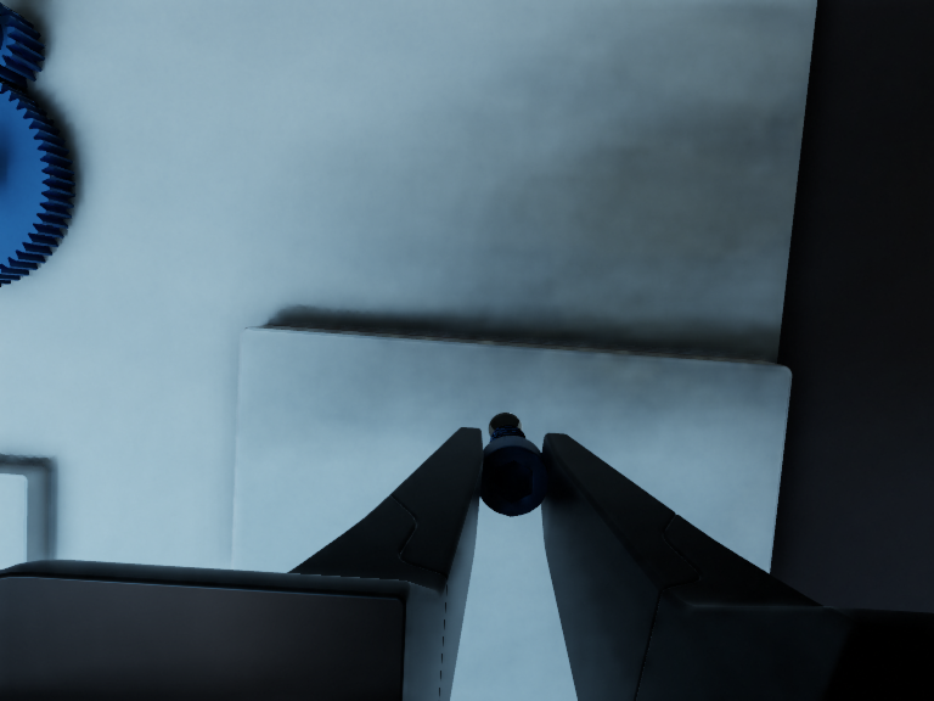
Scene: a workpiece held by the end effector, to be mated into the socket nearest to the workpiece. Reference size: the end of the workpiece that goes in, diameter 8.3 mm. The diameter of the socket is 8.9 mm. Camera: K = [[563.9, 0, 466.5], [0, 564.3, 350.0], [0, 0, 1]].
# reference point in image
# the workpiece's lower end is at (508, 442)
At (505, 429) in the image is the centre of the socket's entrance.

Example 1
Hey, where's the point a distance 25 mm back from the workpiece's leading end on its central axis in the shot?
(512, 476)

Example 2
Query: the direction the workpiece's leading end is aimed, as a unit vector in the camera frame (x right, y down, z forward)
[0.04, -0.08, 1.00]

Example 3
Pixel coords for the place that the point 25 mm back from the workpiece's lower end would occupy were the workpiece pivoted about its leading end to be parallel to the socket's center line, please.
(512, 474)

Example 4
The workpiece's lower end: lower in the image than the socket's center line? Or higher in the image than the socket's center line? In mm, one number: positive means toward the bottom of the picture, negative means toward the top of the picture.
-2.6

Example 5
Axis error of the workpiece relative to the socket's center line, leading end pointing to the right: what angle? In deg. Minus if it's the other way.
0

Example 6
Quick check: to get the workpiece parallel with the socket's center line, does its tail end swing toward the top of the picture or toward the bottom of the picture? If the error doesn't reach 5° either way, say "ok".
ok
